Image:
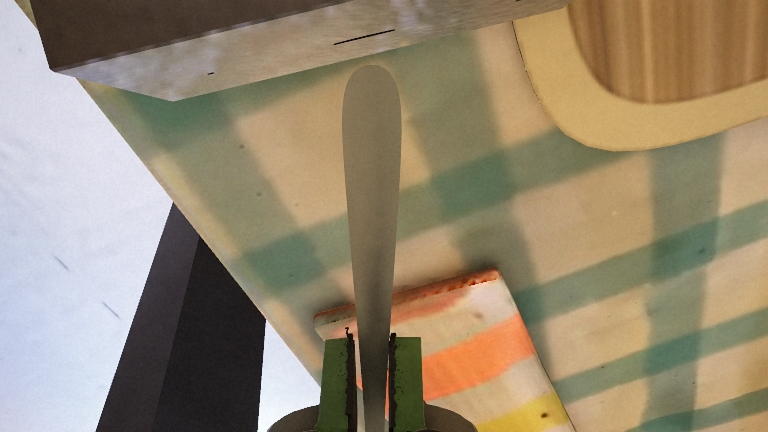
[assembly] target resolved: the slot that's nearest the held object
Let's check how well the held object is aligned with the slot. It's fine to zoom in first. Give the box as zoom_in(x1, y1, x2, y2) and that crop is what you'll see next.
zoom_in(180, 0, 510, 330)
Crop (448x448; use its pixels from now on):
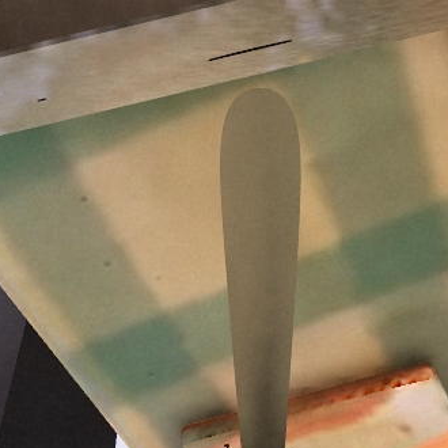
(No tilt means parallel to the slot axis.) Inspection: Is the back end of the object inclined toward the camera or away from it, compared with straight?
The back end is inclined 5.6° away from the camera.
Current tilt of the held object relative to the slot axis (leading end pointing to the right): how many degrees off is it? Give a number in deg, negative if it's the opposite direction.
12.8
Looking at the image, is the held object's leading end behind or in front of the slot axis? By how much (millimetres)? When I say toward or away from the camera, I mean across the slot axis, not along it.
in front, 3 mm
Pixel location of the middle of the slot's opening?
(250, 50)
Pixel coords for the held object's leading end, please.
(259, 88)
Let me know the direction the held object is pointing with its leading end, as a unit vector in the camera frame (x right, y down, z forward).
[-0.01, -0.98, -0.21]
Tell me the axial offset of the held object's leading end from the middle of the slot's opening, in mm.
8 mm
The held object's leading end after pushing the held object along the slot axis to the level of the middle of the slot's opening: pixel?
(250, 47)
